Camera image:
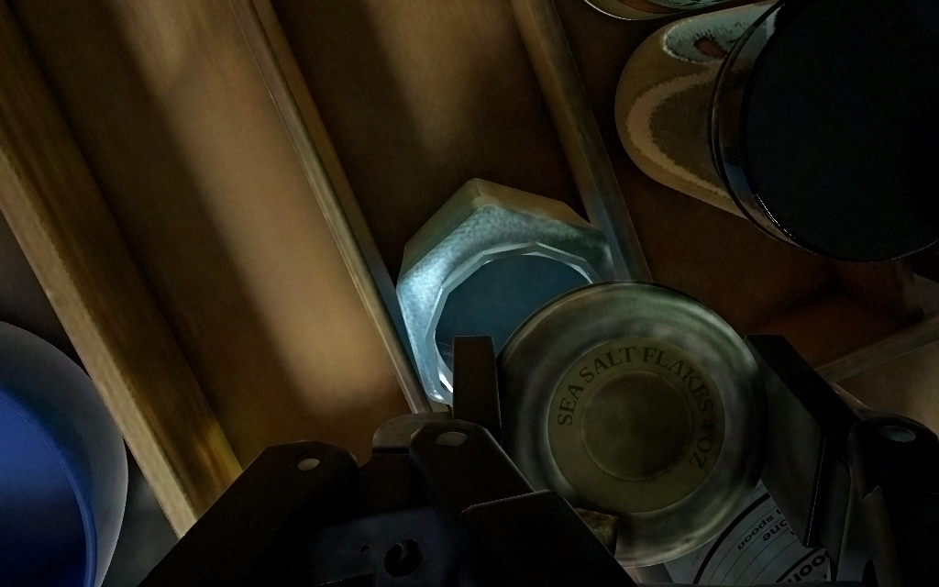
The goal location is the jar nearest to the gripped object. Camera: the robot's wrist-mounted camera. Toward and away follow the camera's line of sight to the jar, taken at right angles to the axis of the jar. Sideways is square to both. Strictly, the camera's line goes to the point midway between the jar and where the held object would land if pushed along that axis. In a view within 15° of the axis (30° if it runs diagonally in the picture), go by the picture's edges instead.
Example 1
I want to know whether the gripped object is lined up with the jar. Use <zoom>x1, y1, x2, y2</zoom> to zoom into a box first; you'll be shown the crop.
<zoom>330, 57, 860, 587</zoom>
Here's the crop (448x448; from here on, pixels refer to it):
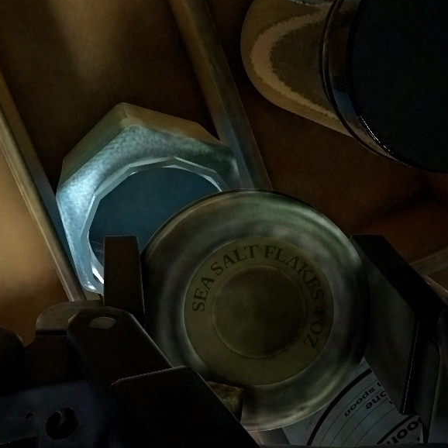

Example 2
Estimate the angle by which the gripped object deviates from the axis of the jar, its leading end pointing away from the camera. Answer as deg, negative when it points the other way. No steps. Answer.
9

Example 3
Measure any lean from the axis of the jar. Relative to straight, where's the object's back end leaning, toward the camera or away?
It's leaning toward the camera.

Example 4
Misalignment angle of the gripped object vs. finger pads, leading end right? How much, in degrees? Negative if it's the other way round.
-1

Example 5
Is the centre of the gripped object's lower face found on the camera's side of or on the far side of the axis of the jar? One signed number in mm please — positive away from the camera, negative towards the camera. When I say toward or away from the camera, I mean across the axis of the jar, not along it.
10

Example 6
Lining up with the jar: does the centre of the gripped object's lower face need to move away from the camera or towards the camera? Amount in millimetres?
Towards, 10 mm
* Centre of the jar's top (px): [166, 244]
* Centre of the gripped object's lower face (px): [246, 307]
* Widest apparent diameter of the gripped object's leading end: 239 px
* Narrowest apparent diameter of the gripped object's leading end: 233 px
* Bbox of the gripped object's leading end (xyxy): [128, 188, 364, 422]
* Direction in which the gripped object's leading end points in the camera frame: [-0.04, -0.08, 1.00]
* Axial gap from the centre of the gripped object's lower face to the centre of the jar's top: 32 mm
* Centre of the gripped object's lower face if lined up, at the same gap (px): [186, 288]
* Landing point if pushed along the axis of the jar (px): [217, 260]
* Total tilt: 9°
